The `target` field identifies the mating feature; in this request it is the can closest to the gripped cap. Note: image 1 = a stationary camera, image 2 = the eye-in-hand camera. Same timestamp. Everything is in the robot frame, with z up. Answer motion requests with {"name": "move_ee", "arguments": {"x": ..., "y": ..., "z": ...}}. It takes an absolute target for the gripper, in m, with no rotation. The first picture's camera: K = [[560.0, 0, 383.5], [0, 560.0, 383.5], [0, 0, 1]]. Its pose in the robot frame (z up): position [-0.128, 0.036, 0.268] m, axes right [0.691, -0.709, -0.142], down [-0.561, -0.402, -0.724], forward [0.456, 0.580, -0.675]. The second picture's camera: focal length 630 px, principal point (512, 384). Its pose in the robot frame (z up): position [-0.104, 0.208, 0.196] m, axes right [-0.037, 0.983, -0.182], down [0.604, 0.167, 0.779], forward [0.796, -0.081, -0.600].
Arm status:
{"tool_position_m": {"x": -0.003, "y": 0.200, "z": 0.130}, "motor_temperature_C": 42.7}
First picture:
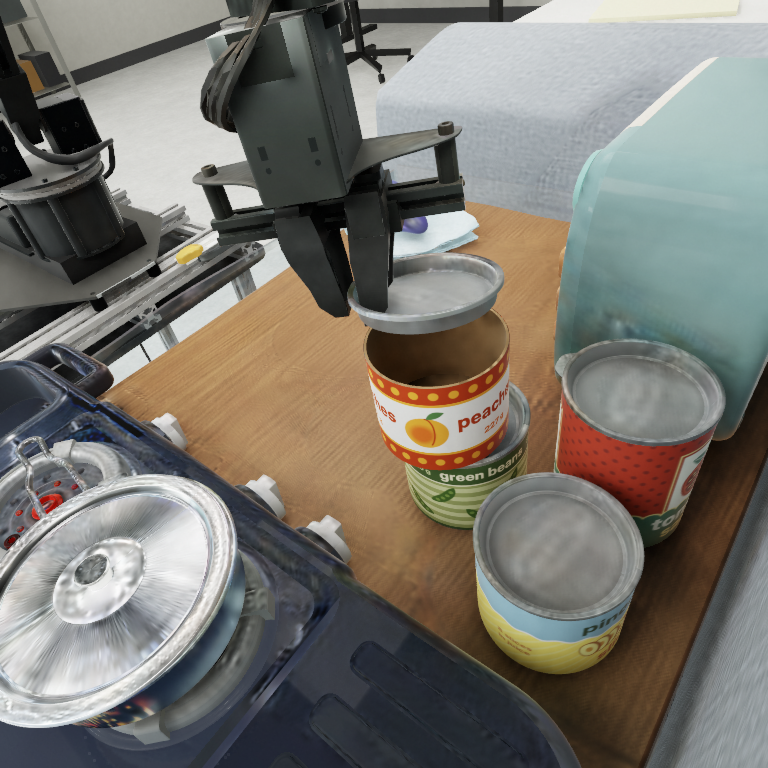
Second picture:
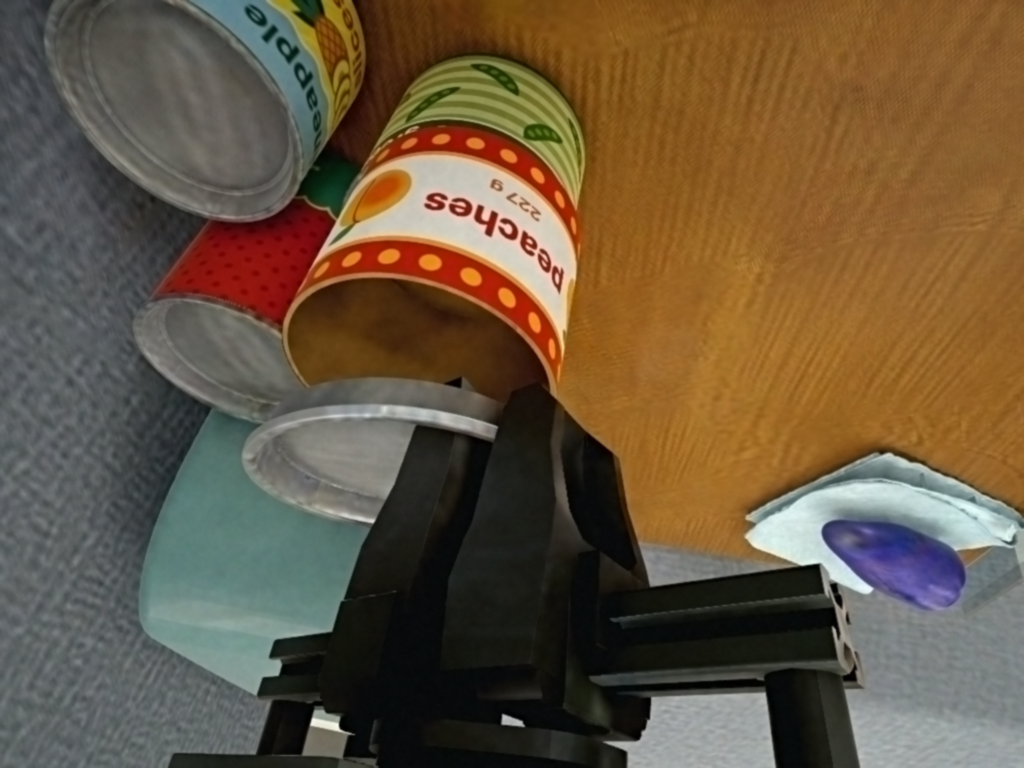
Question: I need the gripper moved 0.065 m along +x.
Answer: {"name": "move_ee", "arguments": {"x": 0.062, "y": 0.200, "z": 0.130}}
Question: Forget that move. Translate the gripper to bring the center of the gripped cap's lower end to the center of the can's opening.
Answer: {"name": "move_ee", "arguments": {"x": -0.004, "y": 0.196, "z": 0.112}}
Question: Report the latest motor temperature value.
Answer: 42.7 C
